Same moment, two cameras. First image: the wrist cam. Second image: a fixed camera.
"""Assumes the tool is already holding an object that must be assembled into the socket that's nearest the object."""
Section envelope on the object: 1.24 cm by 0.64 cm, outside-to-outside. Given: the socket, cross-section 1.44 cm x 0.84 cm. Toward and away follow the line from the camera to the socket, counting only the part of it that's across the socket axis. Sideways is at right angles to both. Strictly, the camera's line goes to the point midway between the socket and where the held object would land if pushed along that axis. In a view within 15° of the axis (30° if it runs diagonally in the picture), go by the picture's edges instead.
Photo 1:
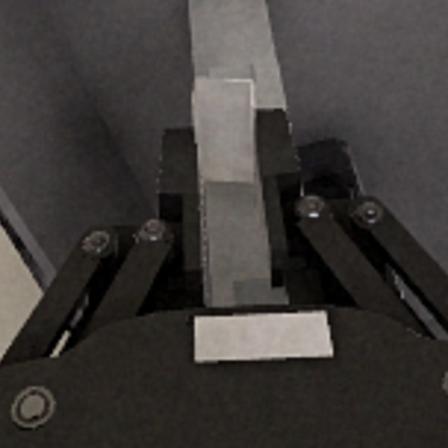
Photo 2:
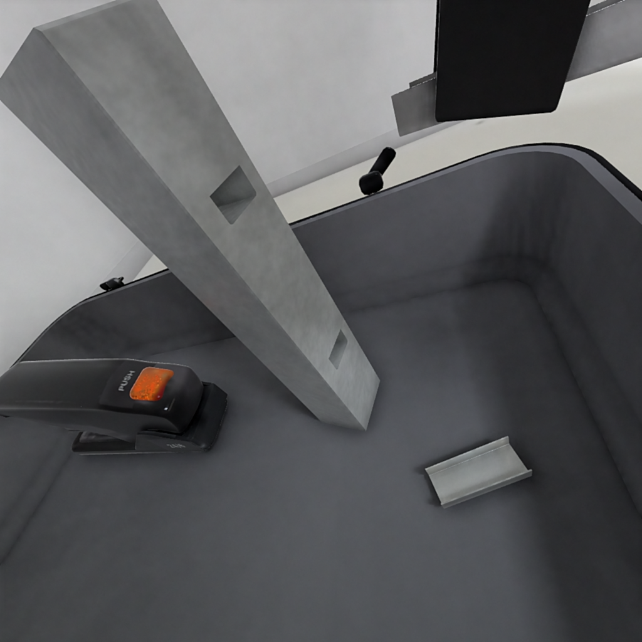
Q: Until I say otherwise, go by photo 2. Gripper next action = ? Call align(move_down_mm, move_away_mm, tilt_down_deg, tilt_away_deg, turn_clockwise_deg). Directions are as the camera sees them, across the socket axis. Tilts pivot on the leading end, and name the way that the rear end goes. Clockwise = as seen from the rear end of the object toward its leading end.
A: align(4.9, -5.2, 0, 1, -10)
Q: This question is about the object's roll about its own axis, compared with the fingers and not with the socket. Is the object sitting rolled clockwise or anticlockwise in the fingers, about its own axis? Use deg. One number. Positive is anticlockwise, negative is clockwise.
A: -8.1
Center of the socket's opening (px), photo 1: [262, 295]
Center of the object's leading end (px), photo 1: [228, 192]
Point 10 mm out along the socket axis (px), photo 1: [261, 269]
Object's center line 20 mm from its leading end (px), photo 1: [225, 130]
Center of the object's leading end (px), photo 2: [404, 109]
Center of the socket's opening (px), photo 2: [235, 195]
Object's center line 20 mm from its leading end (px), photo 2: [537, 59]
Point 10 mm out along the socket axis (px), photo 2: [264, 185]
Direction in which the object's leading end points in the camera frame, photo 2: [-0.83, -0.01, 0.55]
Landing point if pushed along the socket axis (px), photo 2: [240, 170]
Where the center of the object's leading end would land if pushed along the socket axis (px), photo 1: [237, 310]
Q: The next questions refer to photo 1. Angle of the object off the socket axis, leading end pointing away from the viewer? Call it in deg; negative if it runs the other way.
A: +0.3
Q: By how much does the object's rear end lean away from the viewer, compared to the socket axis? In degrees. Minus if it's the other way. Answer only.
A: -0.3
